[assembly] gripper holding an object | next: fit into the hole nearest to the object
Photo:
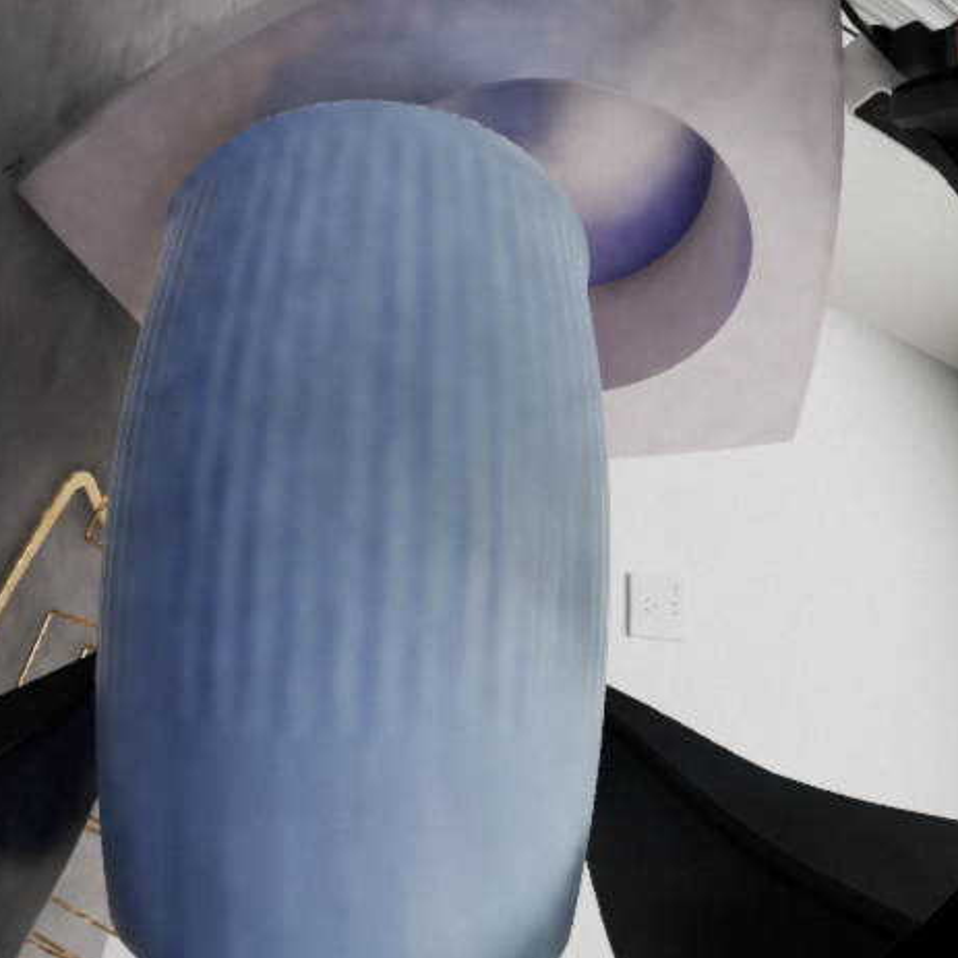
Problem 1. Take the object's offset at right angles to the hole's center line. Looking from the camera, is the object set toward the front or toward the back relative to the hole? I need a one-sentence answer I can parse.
It is set toward the back.
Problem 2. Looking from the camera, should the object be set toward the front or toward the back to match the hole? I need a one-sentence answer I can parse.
It should be set toward the front.
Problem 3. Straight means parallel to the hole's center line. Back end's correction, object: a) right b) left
b
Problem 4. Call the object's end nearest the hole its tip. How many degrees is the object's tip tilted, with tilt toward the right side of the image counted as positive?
-12°
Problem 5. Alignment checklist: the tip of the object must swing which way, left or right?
right
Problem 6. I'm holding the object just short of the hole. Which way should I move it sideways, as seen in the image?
Right.
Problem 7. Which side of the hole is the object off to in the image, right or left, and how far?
Left, 33.4 mm
